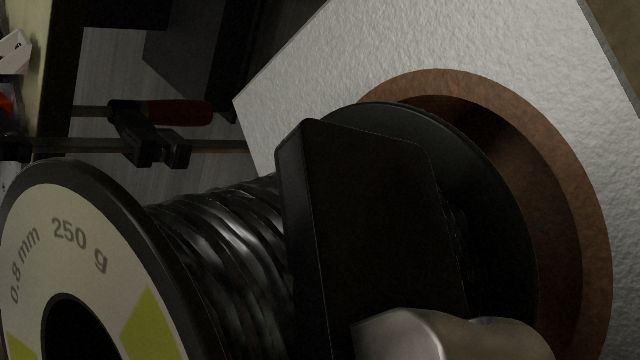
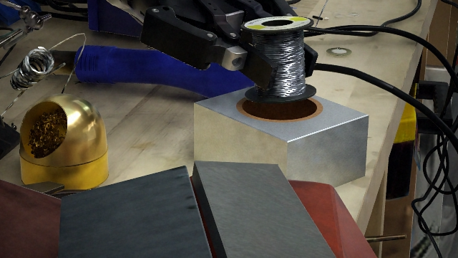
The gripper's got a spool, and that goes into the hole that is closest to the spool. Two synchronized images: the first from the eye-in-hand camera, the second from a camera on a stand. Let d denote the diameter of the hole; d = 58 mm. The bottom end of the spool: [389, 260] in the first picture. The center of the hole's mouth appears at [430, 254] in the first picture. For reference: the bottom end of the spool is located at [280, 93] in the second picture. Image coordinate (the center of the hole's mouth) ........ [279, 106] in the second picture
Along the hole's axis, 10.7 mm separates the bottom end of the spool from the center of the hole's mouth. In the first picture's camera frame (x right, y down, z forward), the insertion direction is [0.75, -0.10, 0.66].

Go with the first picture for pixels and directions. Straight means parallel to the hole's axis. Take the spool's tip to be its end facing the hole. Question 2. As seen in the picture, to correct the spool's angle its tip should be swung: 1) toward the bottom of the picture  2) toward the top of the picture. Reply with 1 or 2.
1
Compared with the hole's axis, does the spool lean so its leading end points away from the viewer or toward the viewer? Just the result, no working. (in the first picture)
away
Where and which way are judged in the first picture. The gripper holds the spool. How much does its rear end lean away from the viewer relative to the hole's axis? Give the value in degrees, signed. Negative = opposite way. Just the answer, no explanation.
-2
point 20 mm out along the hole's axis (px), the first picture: [352, 275]
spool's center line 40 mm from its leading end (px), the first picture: [198, 344]
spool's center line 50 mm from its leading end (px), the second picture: [276, 29]
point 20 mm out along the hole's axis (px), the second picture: [280, 82]
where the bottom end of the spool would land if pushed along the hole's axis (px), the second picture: [280, 106]
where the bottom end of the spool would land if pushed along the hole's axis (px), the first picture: [429, 250]
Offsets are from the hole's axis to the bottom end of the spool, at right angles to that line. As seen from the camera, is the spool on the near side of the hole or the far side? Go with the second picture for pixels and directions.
near
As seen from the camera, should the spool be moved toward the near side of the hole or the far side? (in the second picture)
far
